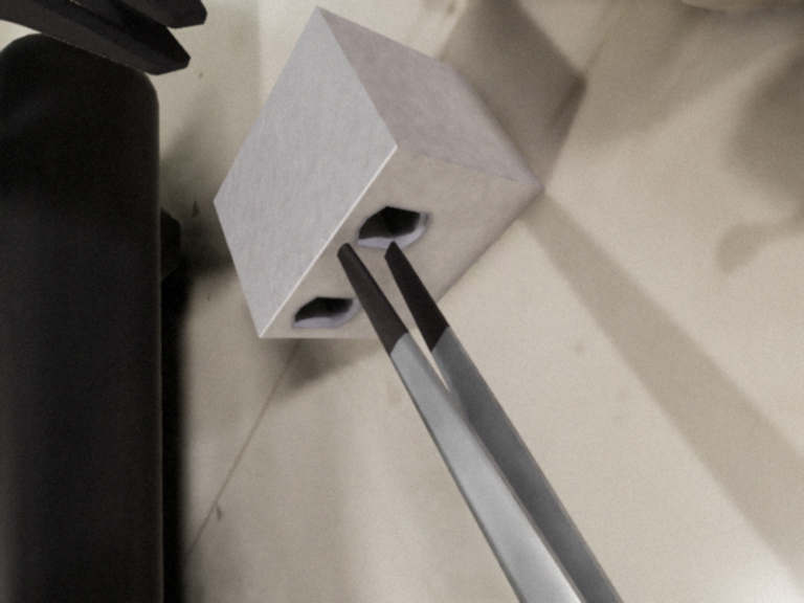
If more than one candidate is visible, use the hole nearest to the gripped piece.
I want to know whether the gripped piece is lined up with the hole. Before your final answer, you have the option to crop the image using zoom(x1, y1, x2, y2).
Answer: zoom(240, 140, 530, 430)
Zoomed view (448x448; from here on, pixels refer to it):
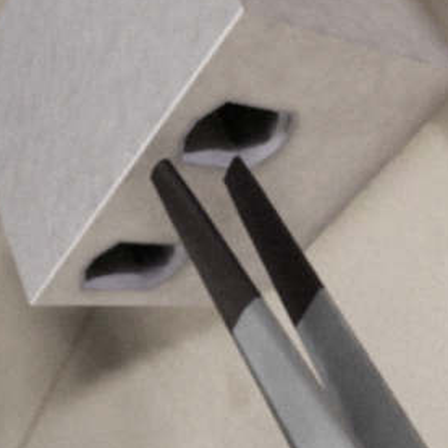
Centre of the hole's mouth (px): (237, 137)
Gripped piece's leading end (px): (196, 169)
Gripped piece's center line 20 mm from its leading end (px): (249, 261)
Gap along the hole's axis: 4 mm
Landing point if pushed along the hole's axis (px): (187, 151)
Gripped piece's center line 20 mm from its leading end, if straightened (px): (244, 269)

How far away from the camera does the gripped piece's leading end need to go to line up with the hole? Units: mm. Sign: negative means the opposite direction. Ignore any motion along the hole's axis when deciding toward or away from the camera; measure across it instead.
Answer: 3

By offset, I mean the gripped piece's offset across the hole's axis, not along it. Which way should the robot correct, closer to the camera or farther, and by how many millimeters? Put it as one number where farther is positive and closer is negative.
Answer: +3 mm

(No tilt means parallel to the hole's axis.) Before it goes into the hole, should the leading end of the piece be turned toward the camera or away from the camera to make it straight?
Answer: toward

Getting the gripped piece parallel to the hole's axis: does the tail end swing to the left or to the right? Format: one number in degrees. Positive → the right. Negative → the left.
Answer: -3
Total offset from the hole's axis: 9 mm
